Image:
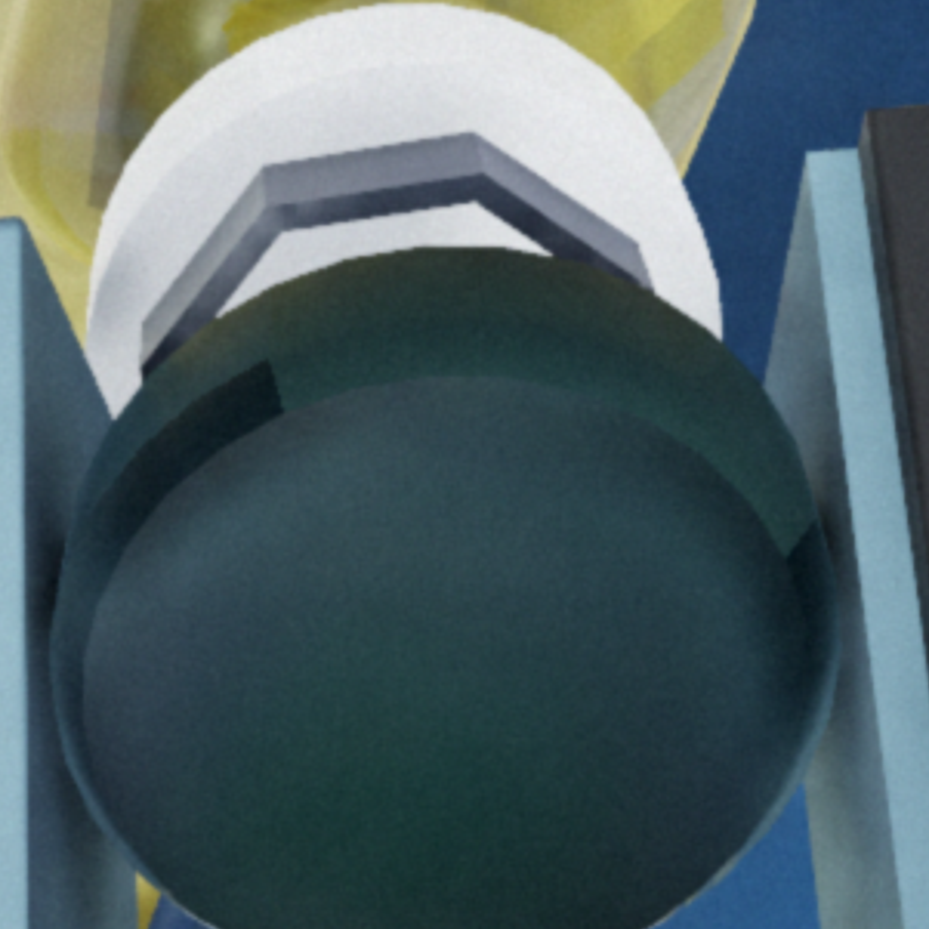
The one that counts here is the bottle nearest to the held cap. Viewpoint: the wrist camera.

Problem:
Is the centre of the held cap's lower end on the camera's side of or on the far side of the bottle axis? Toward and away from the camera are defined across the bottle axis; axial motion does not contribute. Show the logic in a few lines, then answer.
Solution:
Leading end at x=437, y=585, bottle at x=410, y=424
Gap along the axis ≈ 19.0 mm
Pushed straight on, it lands at x=408, y=389
Its miss has a component of 35.1 px towards the camera
Scale that way ≈ 18.21 px/mm
Offset = 35.1 / 18.21 = 1.9 mm
=> camera's side
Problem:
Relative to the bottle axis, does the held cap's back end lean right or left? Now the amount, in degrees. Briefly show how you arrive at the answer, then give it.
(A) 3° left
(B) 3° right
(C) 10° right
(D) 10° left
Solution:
Leading end at x=437, y=585
10 mm back along its center line: x=440, y=714
If it were straight, that would be at x=456, y=714
The difference has a component of 15.2 px left
At about 25.55 px/mm, that's 15.2 / 25.55 = 0.6 mm
Its back end leans asin(0.6 / 10) = 3° that way, so its leading end points right
=> A
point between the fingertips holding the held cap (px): x=418, y=314
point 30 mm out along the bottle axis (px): x=459, y=770
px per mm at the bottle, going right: 20.4
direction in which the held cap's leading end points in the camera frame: [0.07, -0.45, 0.89]
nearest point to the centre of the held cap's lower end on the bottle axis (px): x=438, y=624
